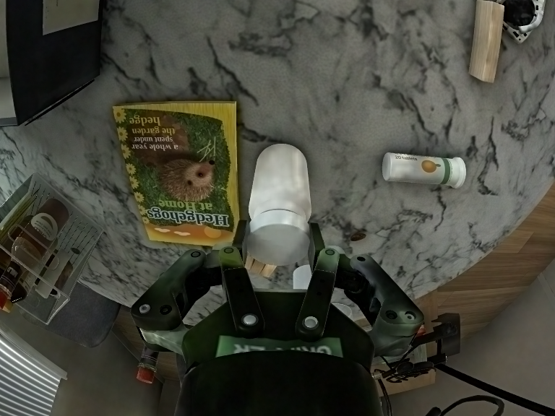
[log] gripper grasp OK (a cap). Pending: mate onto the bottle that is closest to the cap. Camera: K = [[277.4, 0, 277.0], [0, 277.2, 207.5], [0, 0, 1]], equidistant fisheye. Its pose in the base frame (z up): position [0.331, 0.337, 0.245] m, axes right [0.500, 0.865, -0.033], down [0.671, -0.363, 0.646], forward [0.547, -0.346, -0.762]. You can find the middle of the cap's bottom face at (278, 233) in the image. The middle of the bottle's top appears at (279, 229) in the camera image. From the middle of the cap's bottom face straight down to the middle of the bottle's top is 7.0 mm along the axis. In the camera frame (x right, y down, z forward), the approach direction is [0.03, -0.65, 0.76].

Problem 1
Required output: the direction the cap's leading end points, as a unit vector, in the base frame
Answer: [-0.04, -0.01, -1.00]

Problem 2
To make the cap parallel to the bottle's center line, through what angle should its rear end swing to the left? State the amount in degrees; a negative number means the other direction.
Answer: 1

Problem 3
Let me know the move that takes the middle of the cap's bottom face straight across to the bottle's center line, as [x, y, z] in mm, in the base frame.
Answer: [2.2, -1.0, 0.0]

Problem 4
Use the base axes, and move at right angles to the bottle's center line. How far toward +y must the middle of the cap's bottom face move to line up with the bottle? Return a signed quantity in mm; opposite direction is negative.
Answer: -1.0

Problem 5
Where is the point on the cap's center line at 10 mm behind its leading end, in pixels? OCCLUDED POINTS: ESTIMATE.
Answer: (278, 243)

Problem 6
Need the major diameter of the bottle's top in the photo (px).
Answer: 54 px

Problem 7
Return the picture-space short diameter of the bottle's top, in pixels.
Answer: 38 px

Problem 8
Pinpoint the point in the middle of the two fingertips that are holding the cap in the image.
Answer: (278, 230)

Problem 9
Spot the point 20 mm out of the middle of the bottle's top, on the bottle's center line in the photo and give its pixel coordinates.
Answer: (278, 248)

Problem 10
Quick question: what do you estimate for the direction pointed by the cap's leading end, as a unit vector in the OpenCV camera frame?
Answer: [0.01, -0.67, 0.74]

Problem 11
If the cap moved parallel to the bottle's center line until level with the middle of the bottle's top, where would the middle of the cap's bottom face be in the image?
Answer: (278, 226)
